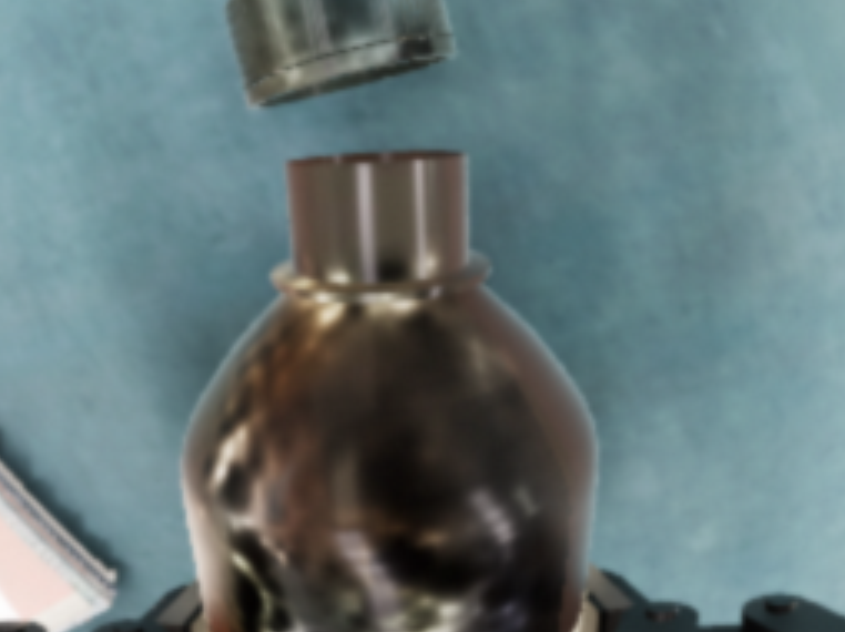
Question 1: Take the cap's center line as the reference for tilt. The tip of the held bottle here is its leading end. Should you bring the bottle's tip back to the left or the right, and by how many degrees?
The left, 11°

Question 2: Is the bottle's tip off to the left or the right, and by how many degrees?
The right, 11°

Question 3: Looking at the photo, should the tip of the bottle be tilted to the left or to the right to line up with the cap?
To the left.
